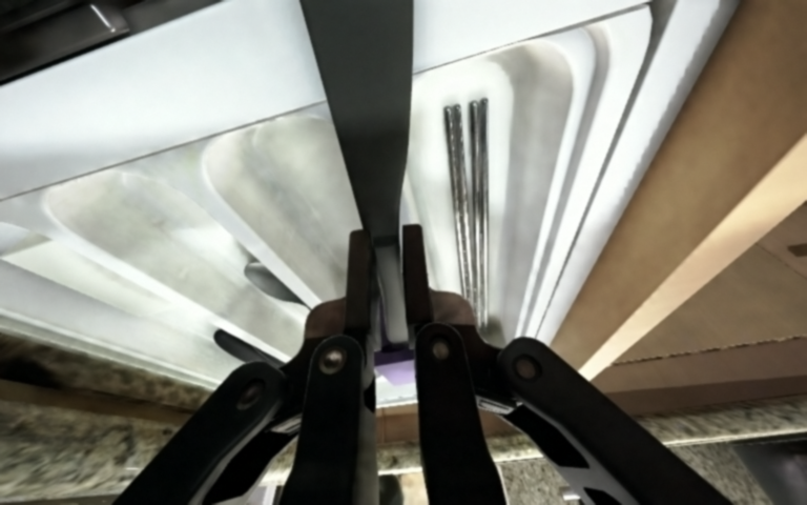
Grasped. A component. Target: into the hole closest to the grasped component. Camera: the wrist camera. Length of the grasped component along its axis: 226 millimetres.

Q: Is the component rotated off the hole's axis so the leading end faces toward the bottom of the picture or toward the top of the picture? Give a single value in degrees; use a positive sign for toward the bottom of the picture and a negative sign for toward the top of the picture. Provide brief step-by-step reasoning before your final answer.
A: Leading end at (403, 342)
50 mm back along its center line: (398, 312)
If it were straight, that would be at (381, 310)
The difference has a component of 3.8 px toward the bottom of the picture
At about 1.6 px/mm, that's 3.8 / 1.6 = 2.4 mm
Its rear end leans asin(2.4 / 50) = 3° that way, so its leading end points toward the top of the picture
Answer: -3
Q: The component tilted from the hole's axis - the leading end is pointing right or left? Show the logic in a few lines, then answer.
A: Leading end at (403, 342)
50 mm back along its center line: (398, 312)
If it were straight, that would be at (381, 310)
The difference has a component of 16.5 px right
At about 1.7 px/mm, that's 16.5 / 1.7 = 9.7 mm
Its rear end leans asin(9.7 / 50) = 11° that way, so its leading end points left
Answer: Left
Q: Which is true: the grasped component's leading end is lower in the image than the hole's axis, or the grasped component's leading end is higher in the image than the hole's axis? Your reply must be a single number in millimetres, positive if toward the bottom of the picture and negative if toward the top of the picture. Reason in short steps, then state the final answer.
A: Leading end at (403, 342), hole at (393, 347)
Gap along the axis ≈ 1.4 mm
Pushed straight in, it lands at (403, 342)
Its miss has a component of 3.8 px toward the top of the picture
Scale that way ≈ 1.38 px/mm
Offset = 3.8 / 1.38 = 2.8 mm
Answer: -2.8
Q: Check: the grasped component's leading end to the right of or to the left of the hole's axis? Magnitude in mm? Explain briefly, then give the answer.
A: Leading end at (403, 342), hole at (393, 347)
Gap along the axis ≈ 1.4 mm
Pushed straight in, it lands at (403, 342)
Its miss has a component of 9.6 px right
Scale that way ≈ 1.34 px/mm
Offset = 9.6 / 1.34 = 7.2 mm
Answer: 7.2 mm right
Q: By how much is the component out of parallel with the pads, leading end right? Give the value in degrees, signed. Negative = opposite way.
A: 0
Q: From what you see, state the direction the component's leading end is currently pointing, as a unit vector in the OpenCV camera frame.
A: [0.05, 0.61, 0.79]
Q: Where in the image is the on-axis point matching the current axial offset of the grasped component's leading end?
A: (393, 346)
